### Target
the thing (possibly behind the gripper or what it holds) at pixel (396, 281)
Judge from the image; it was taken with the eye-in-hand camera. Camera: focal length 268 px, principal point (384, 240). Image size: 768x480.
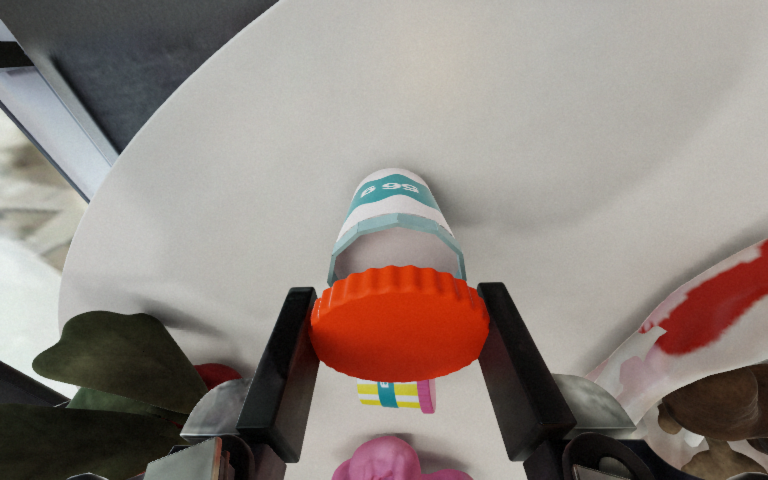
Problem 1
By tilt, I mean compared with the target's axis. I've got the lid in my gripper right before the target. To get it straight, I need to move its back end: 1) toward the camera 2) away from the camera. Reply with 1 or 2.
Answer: 1
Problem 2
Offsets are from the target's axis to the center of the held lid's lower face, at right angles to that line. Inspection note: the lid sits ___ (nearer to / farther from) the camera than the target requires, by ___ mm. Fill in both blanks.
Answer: Farther from, 5.3 mm
